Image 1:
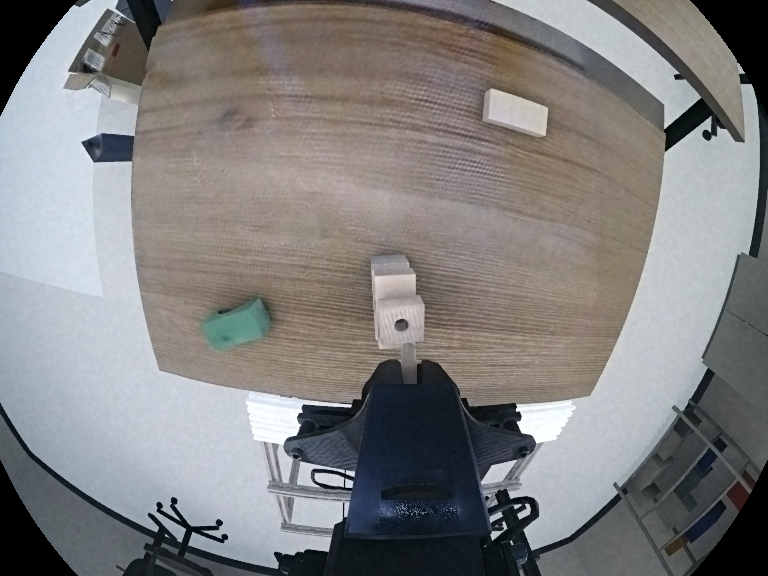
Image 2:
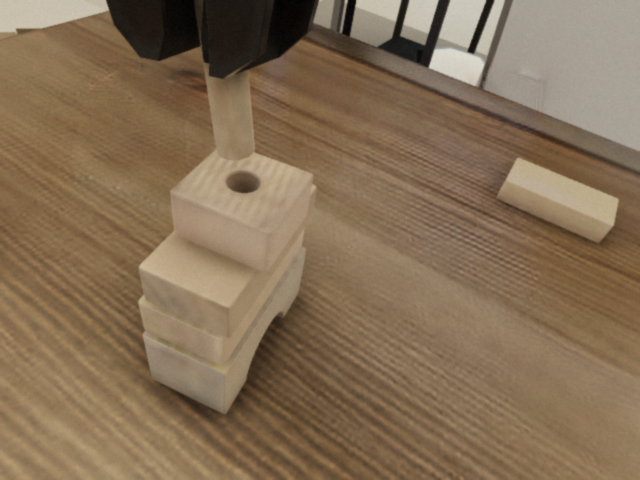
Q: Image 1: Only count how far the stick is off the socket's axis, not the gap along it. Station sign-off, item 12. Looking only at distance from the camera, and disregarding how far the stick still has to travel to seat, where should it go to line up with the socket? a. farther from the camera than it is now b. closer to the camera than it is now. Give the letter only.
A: b
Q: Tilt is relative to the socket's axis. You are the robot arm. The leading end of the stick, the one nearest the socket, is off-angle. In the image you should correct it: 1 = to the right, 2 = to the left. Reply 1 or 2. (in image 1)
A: 2
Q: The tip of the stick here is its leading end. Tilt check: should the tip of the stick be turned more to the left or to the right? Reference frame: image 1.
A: left
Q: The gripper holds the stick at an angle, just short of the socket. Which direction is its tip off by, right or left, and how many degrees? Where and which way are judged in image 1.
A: Right, 7 degrees
